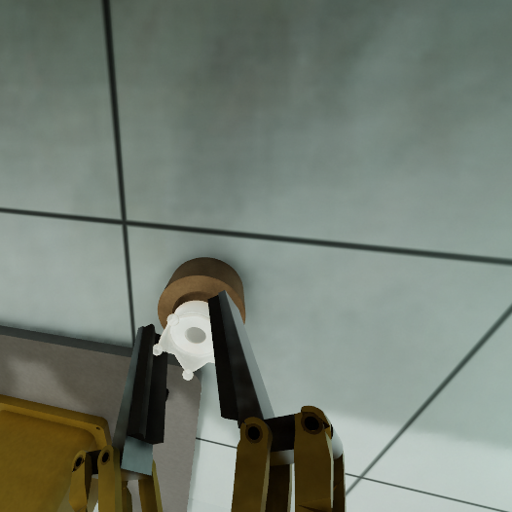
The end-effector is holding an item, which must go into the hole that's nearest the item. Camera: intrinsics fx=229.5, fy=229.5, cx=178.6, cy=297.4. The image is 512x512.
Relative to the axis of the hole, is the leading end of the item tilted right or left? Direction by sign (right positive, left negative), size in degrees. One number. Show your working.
Leading end at [198, 322]
30 mm back along its center line: [191, 350]
If it were straight, that would be at [192, 350]
The difference has a component of 0.4 px left
At about 1.6 px/mm, that's 0.4 / 1.6 = 0.2 mm
Its rear end leans asin(0.2 / 30) = 0° that way
Answer: 0
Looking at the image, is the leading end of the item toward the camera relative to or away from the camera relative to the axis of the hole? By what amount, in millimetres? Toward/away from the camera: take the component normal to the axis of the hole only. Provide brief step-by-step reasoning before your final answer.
Leading end at [198, 322], hole at [199, 316]
Gap along the axis ≈ 13.7 mm
Pushed straight in, it lands at [200, 312]
Its miss has a component of 3.6 px toward the camera
Scale that way ≈ 1.05 px/mm
Offset = 3.6 / 1.05 = 3.4 mm
Answer: toward, 3.4 mm
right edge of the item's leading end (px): [224, 329]
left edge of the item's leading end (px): [173, 316]
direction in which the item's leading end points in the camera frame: [0.21, -0.48, 0.85]
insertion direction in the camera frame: [0.20, -0.48, 0.85]
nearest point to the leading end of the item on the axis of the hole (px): [197, 326]
